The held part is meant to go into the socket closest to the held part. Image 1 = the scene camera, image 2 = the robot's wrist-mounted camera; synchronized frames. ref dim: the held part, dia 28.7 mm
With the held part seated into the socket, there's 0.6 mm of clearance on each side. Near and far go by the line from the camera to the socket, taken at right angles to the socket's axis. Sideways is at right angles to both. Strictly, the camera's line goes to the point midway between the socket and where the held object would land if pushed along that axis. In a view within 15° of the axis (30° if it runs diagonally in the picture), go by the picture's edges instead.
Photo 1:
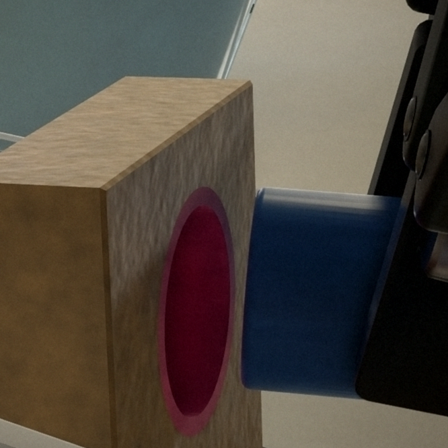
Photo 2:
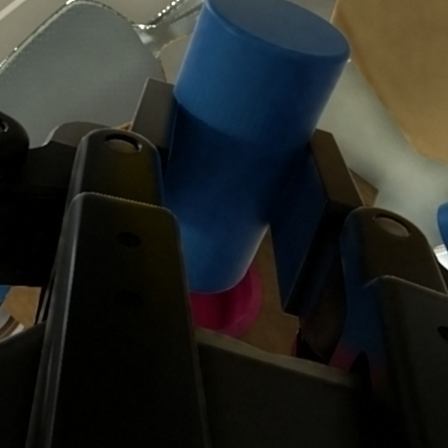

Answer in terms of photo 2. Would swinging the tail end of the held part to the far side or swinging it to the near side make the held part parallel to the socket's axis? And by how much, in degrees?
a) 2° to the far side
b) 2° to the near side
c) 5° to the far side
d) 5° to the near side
d

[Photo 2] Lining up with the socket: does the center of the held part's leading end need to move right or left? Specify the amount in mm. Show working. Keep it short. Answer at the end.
Leading end at (186, 246), socket at (196, 268)
Gap along the axis ≈ 5.9 mm
Pushed straight in, it lands at (174, 260)
Its miss has a component of 21.6 px left
Scale that way ≈ 4.38 px/mm
Offset = 21.6 / 4.38 = 4.9 mm
Final answer: Right, 4.9 mm
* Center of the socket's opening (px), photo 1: (198, 311)
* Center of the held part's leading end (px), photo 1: (249, 287)
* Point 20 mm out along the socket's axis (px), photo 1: (337, 321)
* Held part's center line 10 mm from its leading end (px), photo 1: (320, 293)
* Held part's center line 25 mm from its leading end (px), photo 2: (222, 159)
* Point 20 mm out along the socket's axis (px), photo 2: (238, 219)
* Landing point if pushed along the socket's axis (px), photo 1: (209, 284)
